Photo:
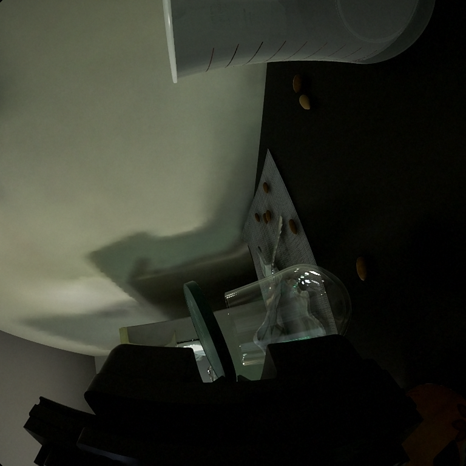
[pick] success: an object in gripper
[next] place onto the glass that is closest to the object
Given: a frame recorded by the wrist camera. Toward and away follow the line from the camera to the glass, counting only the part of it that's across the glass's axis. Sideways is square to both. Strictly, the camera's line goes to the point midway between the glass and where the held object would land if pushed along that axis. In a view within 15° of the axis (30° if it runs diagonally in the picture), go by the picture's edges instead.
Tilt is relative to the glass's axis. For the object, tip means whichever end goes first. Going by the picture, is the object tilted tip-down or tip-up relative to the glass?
tip-up
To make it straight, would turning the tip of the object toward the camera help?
Yes
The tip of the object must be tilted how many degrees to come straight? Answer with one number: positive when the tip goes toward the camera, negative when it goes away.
+11°
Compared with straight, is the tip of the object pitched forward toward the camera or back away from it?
The tip is pitched back away from the camera.
